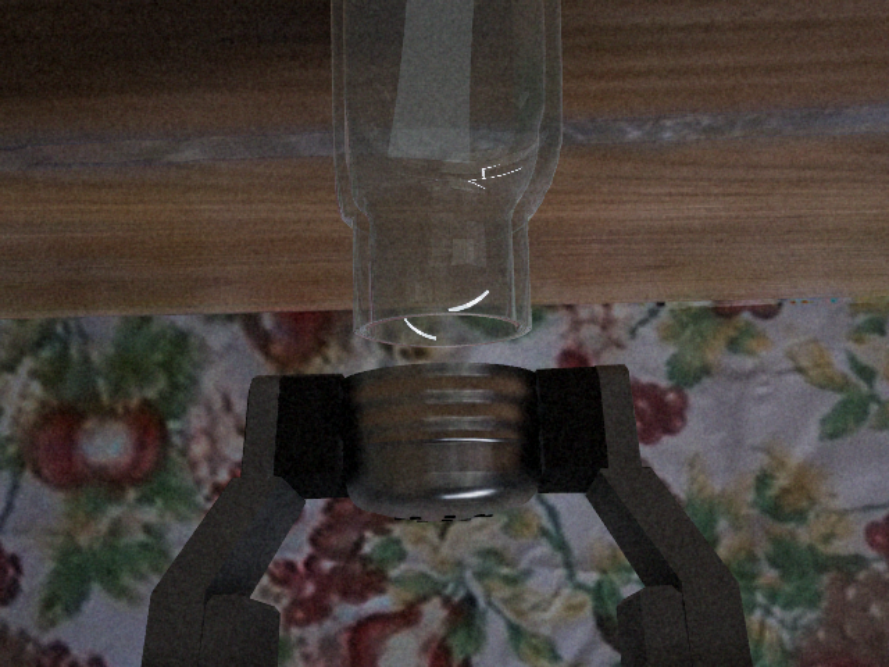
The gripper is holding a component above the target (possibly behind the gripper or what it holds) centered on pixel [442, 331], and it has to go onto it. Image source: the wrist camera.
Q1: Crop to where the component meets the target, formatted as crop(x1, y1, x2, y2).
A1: crop(210, 190, 590, 570)
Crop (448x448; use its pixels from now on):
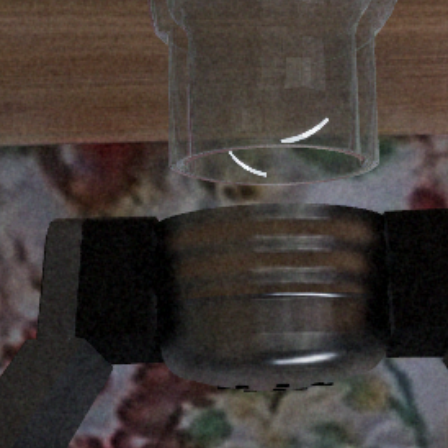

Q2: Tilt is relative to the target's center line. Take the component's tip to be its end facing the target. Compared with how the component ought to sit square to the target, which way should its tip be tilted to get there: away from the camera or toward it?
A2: Toward it

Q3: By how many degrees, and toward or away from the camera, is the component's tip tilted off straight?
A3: 2 degrees, away from the camera.

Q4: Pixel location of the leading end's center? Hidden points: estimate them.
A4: (270, 226)

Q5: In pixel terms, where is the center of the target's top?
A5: (274, 166)

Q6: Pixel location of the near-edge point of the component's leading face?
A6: (269, 203)

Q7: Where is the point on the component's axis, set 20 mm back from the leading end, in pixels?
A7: (275, 372)

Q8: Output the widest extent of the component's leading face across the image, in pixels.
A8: 232 px

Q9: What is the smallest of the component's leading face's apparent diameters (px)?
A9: 41 px

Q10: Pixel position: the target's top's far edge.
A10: (274, 185)

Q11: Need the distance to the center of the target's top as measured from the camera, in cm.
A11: 13.0 cm

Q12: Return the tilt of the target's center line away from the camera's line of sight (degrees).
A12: 79 degrees

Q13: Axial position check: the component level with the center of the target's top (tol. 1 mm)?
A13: No

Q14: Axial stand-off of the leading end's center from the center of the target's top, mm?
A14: 8.7 mm

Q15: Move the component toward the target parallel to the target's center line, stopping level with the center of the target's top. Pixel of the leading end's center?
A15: (268, 166)
